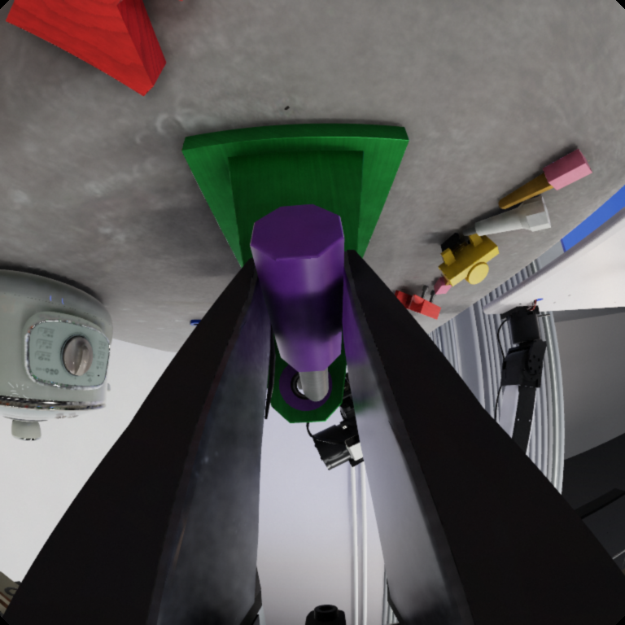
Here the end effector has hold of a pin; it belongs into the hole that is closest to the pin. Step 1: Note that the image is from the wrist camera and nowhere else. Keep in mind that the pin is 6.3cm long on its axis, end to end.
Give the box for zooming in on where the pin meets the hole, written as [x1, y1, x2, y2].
[250, 350, 360, 460]
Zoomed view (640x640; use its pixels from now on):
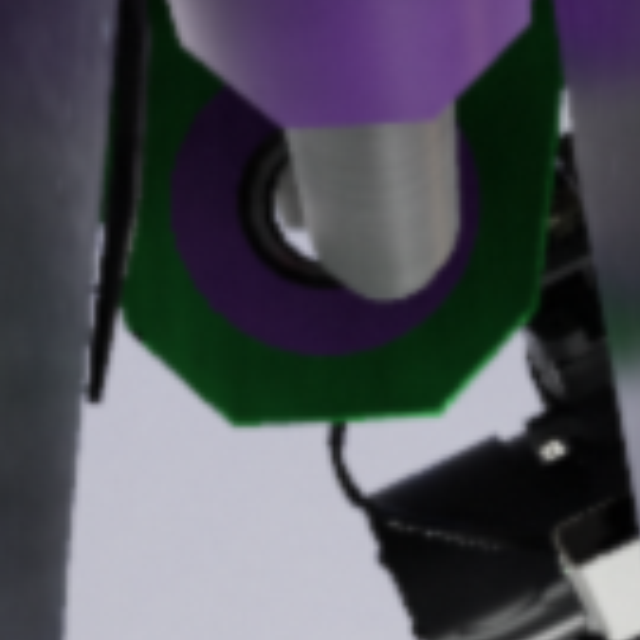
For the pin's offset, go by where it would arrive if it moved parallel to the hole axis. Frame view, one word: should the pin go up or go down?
up
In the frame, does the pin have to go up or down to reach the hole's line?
It has to go up in the frame.
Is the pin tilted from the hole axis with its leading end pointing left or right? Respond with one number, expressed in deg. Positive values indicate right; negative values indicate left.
3
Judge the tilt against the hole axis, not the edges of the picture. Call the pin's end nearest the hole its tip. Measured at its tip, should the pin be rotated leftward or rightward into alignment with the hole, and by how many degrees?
Leftward, 3°
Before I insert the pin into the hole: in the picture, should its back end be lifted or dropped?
Dropped
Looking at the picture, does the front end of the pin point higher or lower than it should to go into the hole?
lower
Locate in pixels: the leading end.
(386, 252)
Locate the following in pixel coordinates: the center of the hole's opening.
(325, 202)
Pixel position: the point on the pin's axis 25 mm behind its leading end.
(359, 26)
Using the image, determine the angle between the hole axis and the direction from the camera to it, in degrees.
2 deg
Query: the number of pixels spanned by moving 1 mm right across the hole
17.3
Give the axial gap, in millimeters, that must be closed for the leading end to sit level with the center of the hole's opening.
Unclear when looking along the axis: roughly 0 to 10 mm. A look from the side would settle it.
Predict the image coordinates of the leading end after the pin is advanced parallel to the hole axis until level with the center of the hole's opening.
(385, 251)
